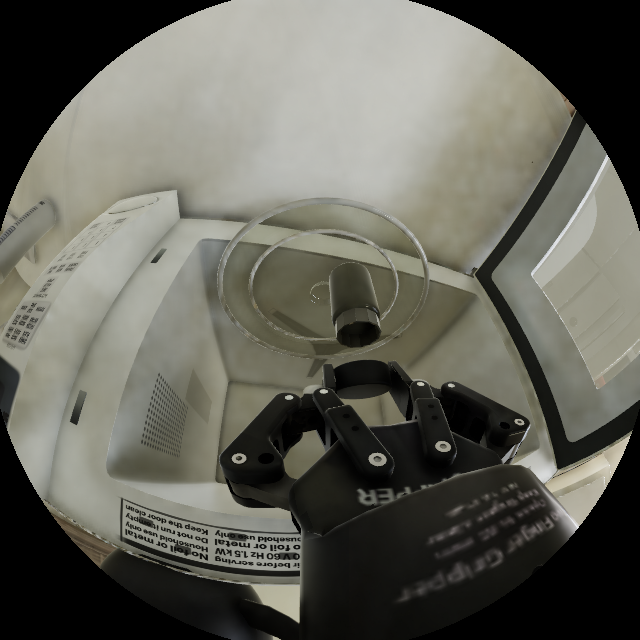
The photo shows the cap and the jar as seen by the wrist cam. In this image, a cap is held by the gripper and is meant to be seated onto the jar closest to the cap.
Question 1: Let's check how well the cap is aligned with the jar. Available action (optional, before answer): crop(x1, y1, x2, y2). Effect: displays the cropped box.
crop(300, 270, 430, 400)
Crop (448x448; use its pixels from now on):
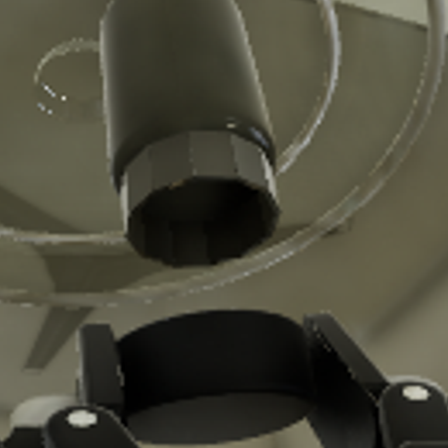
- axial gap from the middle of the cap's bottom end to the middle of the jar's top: 31.1 mm
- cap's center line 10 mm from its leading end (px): [211, 390]
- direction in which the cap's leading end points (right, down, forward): [-0.02, -0.83, 0.55]
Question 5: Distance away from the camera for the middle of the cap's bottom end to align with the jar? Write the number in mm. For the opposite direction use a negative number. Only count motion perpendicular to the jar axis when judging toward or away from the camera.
-0.6
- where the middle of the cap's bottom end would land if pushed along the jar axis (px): [191, 228]
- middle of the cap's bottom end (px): [207, 346]
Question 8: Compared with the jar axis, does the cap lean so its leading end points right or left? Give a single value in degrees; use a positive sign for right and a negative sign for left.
1
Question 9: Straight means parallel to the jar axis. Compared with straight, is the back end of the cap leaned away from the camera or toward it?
Away from the camera
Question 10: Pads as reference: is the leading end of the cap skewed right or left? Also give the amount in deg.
0°
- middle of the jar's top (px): [203, 225]
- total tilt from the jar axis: 6°
